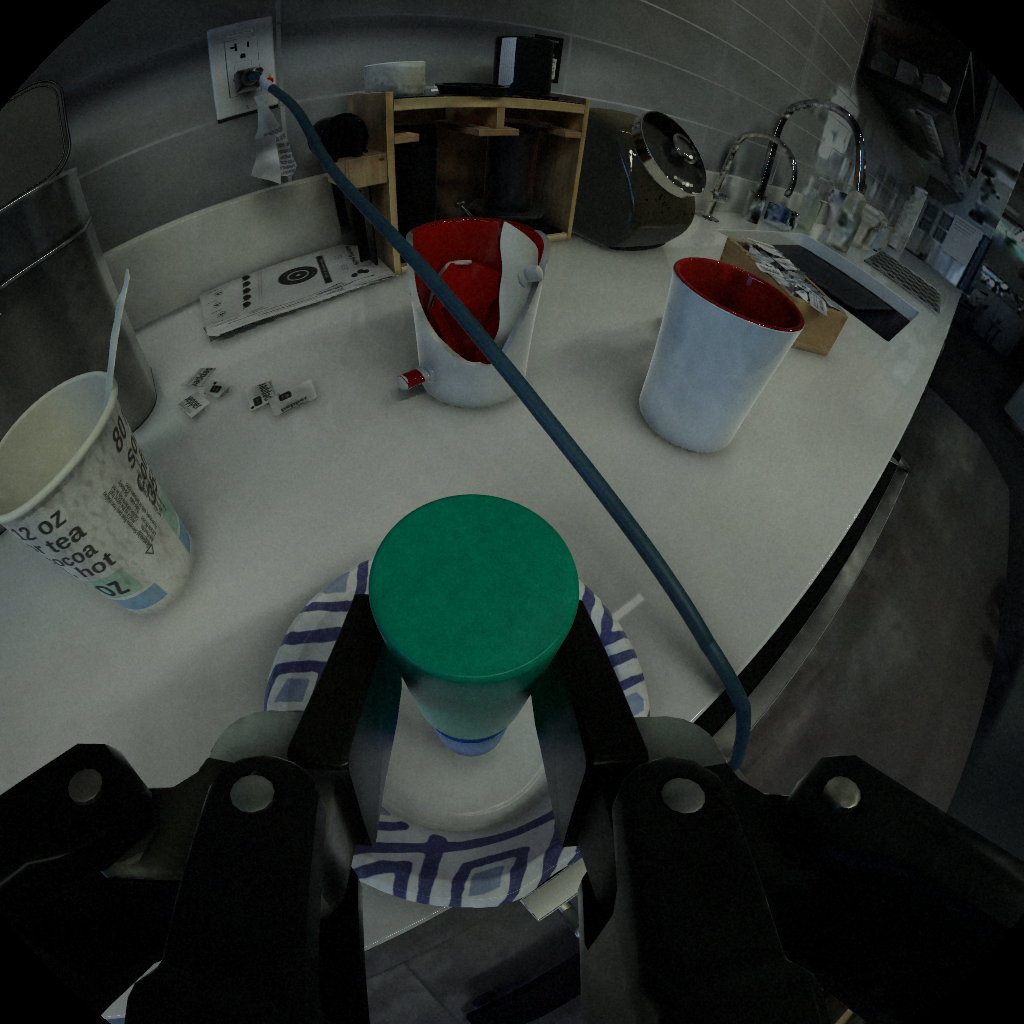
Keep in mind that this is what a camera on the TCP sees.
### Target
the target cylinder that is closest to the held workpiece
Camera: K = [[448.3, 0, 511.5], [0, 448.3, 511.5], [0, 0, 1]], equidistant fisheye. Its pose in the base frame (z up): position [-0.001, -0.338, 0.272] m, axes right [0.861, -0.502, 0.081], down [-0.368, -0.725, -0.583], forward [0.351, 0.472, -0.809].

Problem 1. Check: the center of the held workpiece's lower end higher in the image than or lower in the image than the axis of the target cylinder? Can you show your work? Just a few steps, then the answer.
Leading end at (469, 685), target cylinder at (469, 696)
Gap along the axis ≈ 26.0 mm
Pushed straight on, it lands at (470, 704)
Its miss has a component of 8.1 px toward the bottom of the picture
Scale that way ≈ 3.11 px/mm
Offset = 8.1 / 3.11 = 2.6 mm
Final answer: Lower
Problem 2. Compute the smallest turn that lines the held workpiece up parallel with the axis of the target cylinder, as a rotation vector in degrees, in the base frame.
[0, -1, 0]
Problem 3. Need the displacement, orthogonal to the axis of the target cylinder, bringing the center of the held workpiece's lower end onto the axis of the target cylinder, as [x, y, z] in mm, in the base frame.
[1.1, 2.4, 0.0]
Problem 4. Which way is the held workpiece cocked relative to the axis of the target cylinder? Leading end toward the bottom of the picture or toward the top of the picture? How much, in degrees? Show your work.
Leading end at (469, 685)
50 mm back along its center line: (472, 608)
If it were straight, that would be at (468, 608)
The difference has a component of 0.2 px toward the top of the picture
At about 6.03 px/mm, that's 0.2 / 6.03 = 0.0 mm
Its upper end leans asin(0.0 / 50) = 0° that way
Final answer: 0°
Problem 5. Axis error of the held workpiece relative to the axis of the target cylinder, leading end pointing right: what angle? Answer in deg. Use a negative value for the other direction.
-1
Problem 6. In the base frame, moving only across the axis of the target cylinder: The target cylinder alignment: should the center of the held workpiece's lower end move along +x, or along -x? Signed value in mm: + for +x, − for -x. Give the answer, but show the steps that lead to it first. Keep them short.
Move right ≈ -0.2 mm, along [0.86, -0.50, 0.00]
Move toward the bottom of the picture ≈ -2.6 mm, along [-0.50, -0.86, 0.00]
x: -0.2 × 0.86 + -2.6 × -0.5 = 1.1 mm
Final answer: 1.1
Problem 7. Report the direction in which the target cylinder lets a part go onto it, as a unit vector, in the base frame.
[0.00, 0.00, -1.00]
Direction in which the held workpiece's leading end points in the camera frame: [-0.10, 0.58, 0.81]
